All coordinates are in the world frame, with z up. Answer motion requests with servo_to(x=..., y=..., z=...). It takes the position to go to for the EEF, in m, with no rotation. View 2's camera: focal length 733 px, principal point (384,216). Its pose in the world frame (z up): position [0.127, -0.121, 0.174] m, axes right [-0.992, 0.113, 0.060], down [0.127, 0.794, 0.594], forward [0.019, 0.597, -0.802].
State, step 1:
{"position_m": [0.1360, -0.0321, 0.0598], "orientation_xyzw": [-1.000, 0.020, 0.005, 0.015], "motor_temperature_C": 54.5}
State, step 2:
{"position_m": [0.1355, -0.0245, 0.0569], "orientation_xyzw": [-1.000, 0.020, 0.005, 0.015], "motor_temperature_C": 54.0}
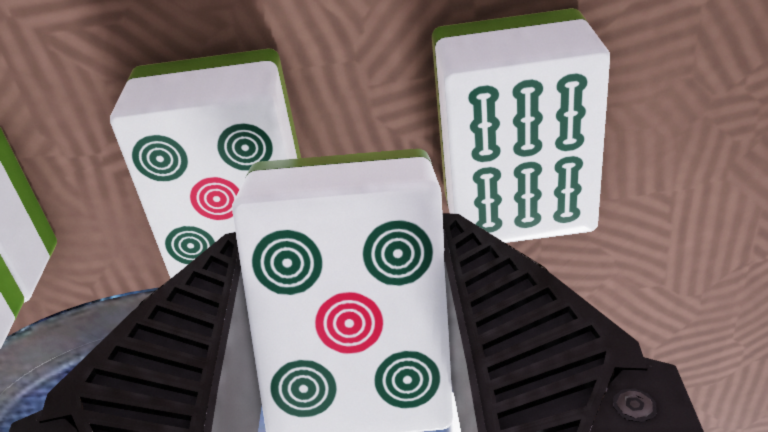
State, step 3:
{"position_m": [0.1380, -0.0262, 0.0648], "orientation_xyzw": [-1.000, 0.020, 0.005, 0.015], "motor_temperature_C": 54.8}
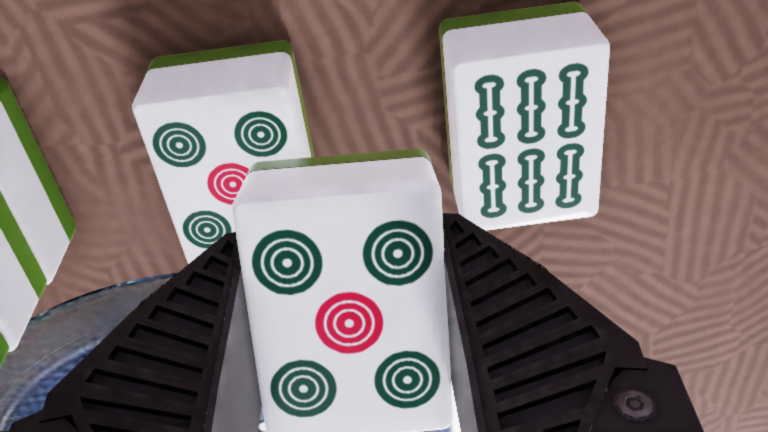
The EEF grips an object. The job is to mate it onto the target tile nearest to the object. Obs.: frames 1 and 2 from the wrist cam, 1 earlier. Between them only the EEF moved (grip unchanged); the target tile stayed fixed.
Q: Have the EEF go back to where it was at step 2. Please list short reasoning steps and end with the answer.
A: Now at [0.1380, -0.0262, 0.0648]
Move by [-0.0025, 0.0017, -0.0079]
x: 0.1380 - 0.0025 = 0.1355
y: -0.0262 + 0.0017 = -0.0245
z: 0.0648 - 0.0079 = 0.0569
Final answer: servo_to(x=0.1355, y=-0.0245, z=0.0569)
